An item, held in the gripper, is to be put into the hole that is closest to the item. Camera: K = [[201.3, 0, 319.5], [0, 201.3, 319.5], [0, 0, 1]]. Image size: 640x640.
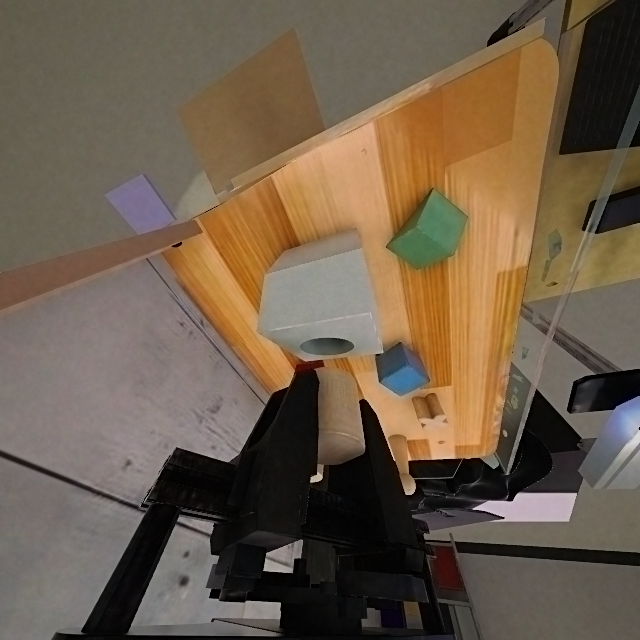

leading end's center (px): (327, 385)
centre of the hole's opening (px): (327, 347)
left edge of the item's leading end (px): (299, 385)
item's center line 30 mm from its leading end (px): (327, 450)
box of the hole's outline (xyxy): [299, 337, 354, 355]
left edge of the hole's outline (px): (300, 348)
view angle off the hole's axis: 71°
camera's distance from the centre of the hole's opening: 11.3 cm
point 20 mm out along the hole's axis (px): (327, 385)
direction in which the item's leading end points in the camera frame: [0.03, -0.58, 0.81]
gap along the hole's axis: 20.2 mm
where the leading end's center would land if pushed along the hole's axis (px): (326, 347)
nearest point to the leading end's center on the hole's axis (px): (327, 385)
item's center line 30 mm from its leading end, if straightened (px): (328, 455)

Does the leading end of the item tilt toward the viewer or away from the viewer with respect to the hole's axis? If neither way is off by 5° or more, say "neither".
away

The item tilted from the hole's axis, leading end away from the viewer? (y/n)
yes
